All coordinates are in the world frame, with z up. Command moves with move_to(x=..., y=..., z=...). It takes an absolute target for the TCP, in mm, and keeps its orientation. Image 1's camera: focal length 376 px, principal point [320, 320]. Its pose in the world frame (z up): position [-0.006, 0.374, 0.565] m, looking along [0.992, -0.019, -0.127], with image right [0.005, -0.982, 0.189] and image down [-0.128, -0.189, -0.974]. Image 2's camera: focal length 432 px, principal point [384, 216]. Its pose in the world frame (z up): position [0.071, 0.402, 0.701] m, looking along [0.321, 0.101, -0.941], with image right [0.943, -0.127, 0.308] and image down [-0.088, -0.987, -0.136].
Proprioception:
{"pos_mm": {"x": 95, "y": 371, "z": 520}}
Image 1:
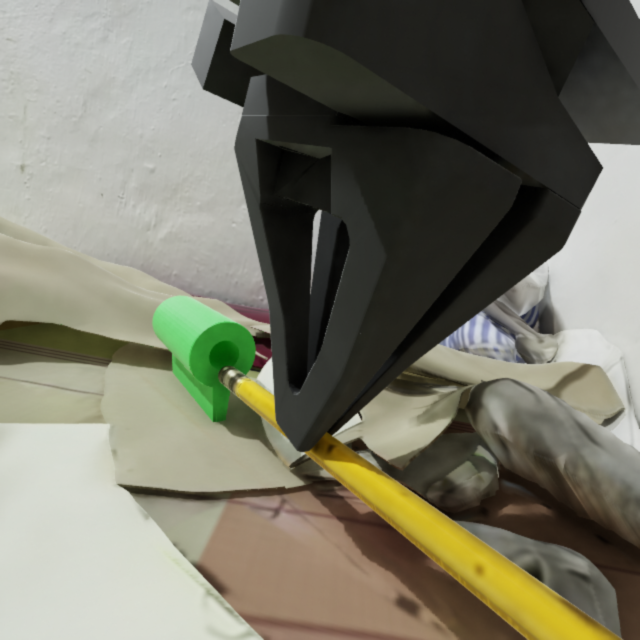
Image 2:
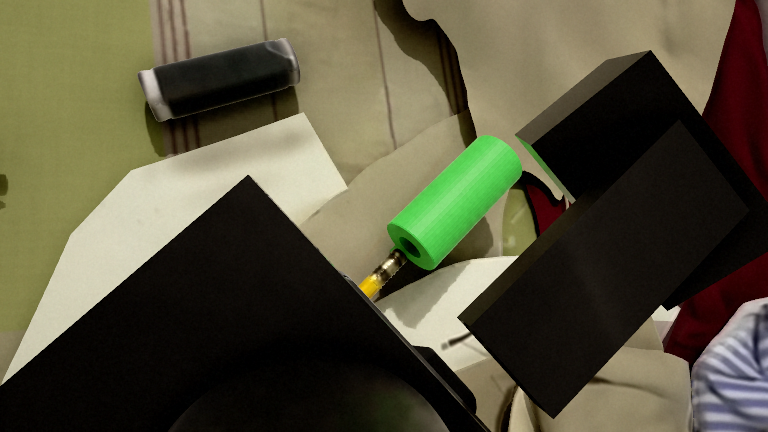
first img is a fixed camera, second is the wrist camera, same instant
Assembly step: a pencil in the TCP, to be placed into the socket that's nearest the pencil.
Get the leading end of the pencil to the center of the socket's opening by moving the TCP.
move_to(x=97, y=373, z=527)
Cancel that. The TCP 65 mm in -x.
move_to(x=30, y=371, z=520)
